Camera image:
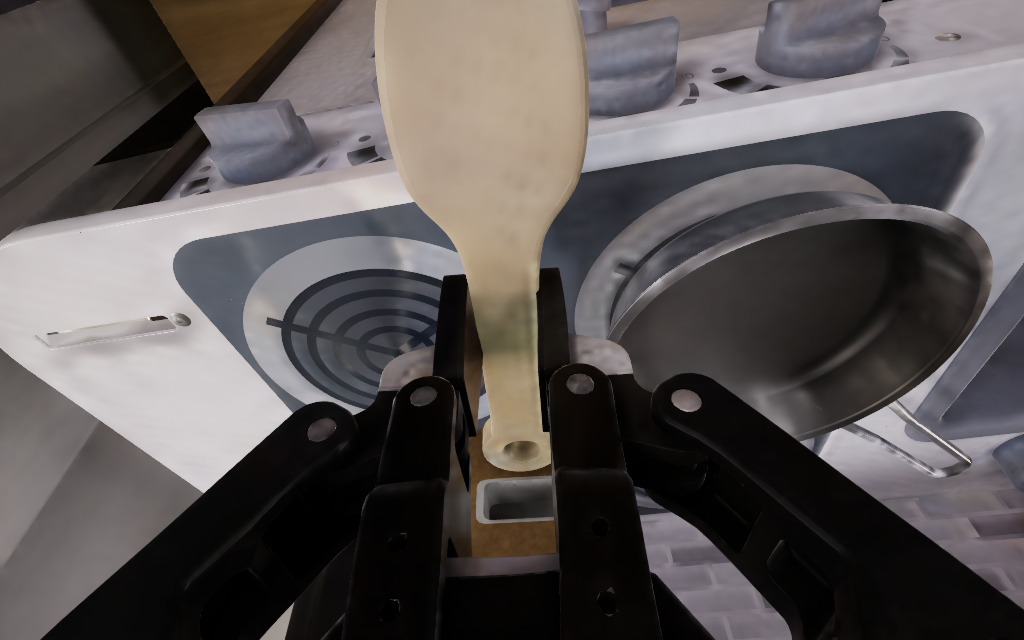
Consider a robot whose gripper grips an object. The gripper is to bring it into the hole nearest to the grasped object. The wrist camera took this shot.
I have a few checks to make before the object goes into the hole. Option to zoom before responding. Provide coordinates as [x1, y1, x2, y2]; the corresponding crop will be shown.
[350, 270, 660, 580]
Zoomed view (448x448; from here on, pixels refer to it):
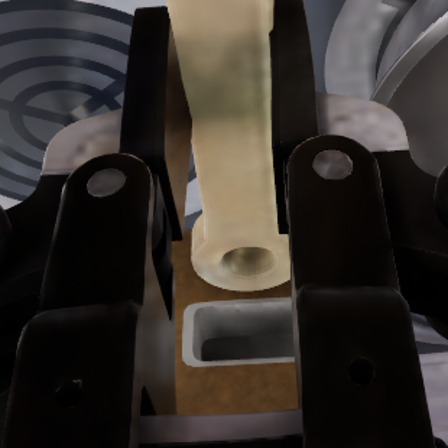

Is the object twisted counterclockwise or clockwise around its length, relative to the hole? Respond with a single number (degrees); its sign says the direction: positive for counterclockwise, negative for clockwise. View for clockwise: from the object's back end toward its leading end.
+1

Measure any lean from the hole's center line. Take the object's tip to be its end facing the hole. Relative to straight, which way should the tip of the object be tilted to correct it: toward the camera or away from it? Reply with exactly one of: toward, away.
away

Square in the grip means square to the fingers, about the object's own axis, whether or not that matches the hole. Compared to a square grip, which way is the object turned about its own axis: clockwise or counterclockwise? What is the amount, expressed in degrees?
0°

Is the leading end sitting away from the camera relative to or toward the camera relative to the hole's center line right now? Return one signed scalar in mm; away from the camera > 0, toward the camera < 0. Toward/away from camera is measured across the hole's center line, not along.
+14.0

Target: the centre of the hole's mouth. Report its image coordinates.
(255, 330)

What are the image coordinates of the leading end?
(250, 275)

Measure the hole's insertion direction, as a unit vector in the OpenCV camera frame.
[0.07, 0.70, 0.71]

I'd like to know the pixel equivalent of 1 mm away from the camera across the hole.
4.0

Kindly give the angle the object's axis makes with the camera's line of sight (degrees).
32

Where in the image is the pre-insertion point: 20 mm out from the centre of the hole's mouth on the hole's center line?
(251, 291)

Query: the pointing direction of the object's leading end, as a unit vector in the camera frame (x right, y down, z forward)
[0.07, 0.74, 0.67]

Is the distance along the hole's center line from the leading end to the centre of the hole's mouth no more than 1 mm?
yes

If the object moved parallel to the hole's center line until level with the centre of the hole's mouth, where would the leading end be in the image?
(250, 277)
